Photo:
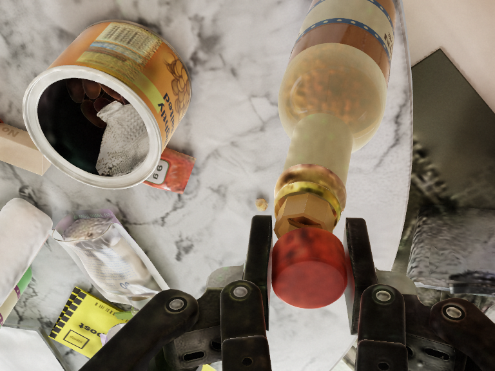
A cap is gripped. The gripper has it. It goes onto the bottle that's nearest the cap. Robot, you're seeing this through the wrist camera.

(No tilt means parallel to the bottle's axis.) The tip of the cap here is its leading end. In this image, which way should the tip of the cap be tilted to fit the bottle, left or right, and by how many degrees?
Right, 11.4 degrees
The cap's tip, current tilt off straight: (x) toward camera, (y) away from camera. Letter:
y
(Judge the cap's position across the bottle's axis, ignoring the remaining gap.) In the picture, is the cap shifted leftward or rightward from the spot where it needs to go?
It's shifted rightward.
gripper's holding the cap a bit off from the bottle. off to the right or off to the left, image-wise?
to the right
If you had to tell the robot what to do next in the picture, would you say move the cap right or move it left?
I'd say move it left.
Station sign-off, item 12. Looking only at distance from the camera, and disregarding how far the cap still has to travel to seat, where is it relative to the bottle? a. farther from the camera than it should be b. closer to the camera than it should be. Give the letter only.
a
